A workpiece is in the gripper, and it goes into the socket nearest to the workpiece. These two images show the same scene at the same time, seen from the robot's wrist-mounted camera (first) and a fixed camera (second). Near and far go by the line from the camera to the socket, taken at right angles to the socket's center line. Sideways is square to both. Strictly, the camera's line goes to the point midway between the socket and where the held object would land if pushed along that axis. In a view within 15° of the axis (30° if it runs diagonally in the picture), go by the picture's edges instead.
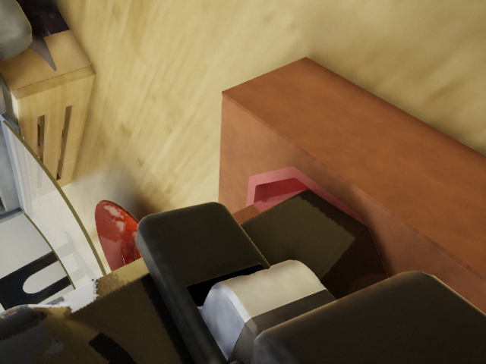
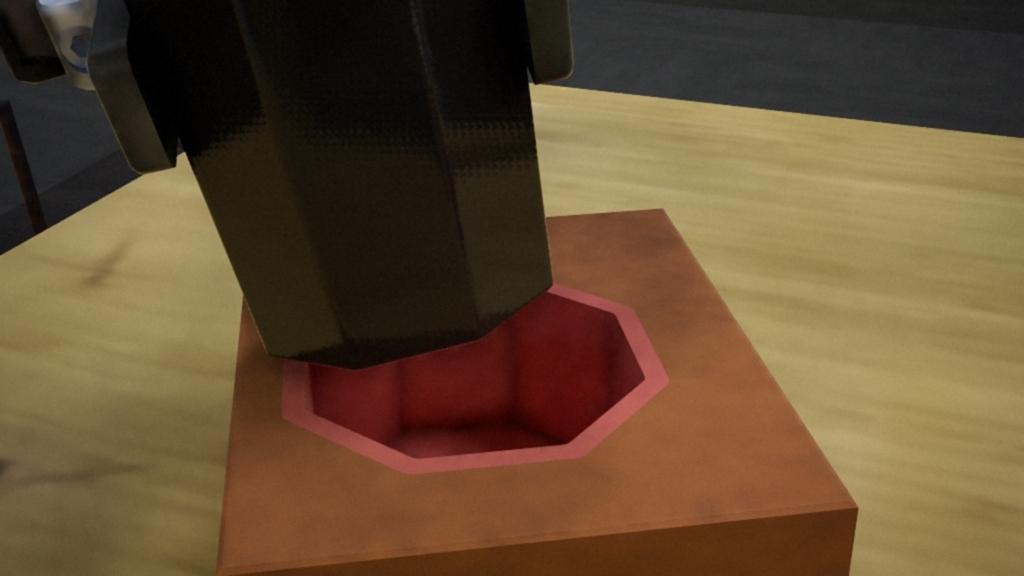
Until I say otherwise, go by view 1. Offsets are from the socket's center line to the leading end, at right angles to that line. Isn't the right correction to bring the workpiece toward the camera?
No

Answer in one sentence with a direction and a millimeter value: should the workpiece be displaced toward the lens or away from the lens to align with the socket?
It should be displaced 12.1 mm away from the lens.

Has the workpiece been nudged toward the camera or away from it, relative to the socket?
Toward it

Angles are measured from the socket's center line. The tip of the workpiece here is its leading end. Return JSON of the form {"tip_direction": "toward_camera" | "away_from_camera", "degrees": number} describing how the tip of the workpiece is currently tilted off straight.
{"tip_direction": "away_from_camera", "degrees": 11.7}

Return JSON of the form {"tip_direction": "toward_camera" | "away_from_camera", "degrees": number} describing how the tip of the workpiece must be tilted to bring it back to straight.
{"tip_direction": "toward_camera", "degrees": 11.7}

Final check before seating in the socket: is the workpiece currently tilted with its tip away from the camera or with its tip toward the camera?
It is tilted with its tip 11.7° away from the camera.
